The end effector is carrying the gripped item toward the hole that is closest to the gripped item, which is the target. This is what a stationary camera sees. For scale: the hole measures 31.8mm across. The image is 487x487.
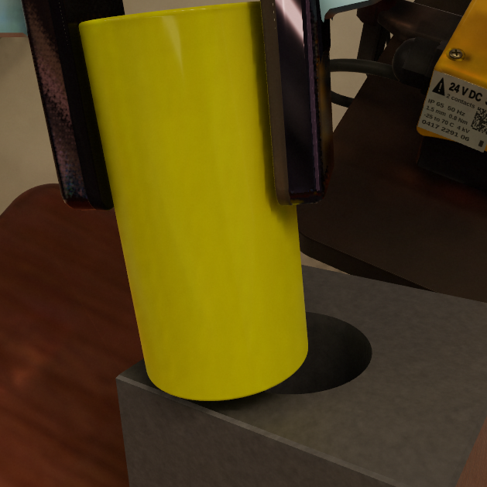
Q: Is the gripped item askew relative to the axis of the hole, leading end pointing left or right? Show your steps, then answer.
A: Leading end at (227, 354)
50 mm back along its center line: (186, 70)
If it were straight, that would be at (213, 68)
The difference has a component of 26.5 px left
At about 6.54 px/mm, that's 26.5 / 6.54 = 4.1 mm
Its back end leans asin(4.1 / 50) = 5° that way, so its leading end points right
Answer: right
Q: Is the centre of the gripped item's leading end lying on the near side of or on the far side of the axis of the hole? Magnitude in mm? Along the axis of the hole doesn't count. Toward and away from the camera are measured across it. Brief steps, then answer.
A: Leading end at (227, 354), hole at (290, 347)
Gap along the axis ≈ 3.6 mm
Pushed straight in, it lands at (228, 371)
Its miss has a component of 21.9 px to the near side
Scale that way ≈ 2.76 px/mm
Offset = 21.9 / 2.76 = 7.9 mm
Answer: near side, 7.9 mm
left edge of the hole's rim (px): (209, 349)
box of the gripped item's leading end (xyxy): [146, 316, 308, 402]
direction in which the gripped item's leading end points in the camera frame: [0.11, 0.93, 0.35]
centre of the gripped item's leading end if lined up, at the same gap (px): (290, 331)
